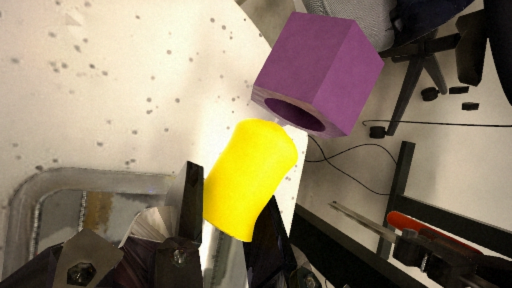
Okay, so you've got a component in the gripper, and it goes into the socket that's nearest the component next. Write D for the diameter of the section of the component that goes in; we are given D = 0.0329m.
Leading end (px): x=277, y=126
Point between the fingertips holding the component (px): x=223, y=191
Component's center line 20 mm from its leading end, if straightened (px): x=257, y=163
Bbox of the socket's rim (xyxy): [264, 97, 325, 131]
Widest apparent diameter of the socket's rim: 68 px
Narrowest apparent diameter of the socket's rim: 17 px
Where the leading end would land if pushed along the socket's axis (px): x=287, y=106
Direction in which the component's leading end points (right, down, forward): [0.53, -0.82, 0.19]
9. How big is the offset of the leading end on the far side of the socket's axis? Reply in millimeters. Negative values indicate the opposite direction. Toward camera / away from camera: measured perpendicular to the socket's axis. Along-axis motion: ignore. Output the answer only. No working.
-10.7
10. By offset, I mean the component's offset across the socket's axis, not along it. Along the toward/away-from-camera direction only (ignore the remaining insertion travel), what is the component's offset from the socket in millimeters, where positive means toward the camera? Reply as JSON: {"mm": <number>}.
{"mm": 10.7}
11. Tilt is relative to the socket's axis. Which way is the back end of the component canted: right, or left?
It's canted left.
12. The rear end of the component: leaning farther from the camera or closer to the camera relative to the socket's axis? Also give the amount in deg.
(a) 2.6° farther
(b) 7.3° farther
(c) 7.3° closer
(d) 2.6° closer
c
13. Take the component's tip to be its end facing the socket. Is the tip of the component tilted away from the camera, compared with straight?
Yes
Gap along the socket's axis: 10.9 mm
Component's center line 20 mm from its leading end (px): x=254, y=161
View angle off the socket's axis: 75.6°
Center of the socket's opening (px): x=293, y=115
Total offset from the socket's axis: 11.8 mm
